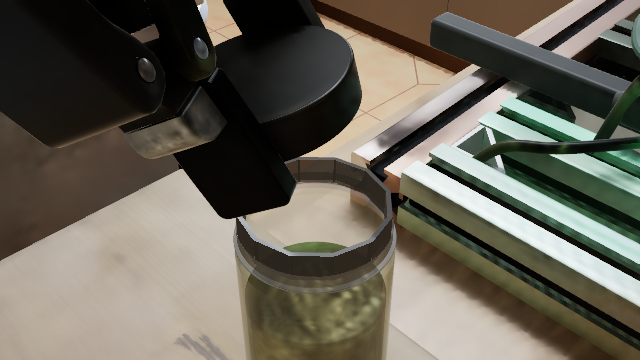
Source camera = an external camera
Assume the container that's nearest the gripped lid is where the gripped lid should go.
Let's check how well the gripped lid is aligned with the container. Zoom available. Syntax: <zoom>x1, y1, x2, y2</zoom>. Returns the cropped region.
<zoom>100, 0, 460, 360</zoom>
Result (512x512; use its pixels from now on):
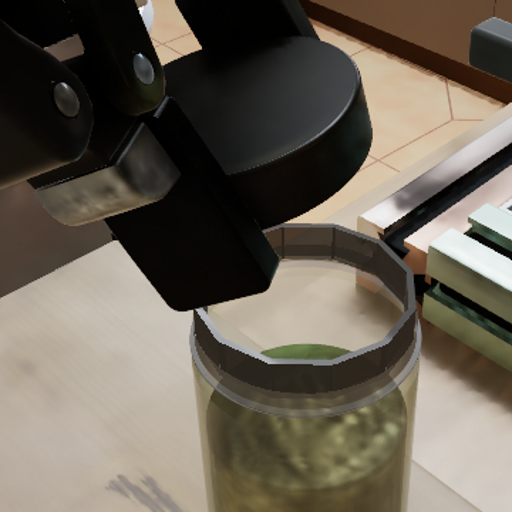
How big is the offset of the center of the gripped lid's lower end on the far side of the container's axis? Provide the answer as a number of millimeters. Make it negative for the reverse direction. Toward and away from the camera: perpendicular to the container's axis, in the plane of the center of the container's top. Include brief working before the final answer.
Leading end at (243, 157), container at (304, 288)
Gap along the axis ≈ 23.5 mm
Pushed straight on, it lands at (248, 253)
Its miss has a component of 36.6 px to the far side
Scale that way ≈ 3.11 px/mm
Offset = 36.6 / 3.11 = 11.8 mm
Final answer: 11.8
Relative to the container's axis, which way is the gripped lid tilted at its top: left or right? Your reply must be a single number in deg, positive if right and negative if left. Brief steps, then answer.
Leading end at (243, 157)
10 mm back along its center line: (230, 113)
If it were straight, that would be at (241, 111)
The difference has a component of 11.4 px left
At about 5.38 px/mm, that's 11.4 / 5.38 = 2.1 mm
Its top leans asin(2.1 / 10) = 12° that way, so its leading end points right
Final answer: -12
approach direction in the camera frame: [0.00, 0.79, 0.62]
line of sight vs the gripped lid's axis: 58°
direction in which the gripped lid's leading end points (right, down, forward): [0.21, 0.76, 0.61]
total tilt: 12°
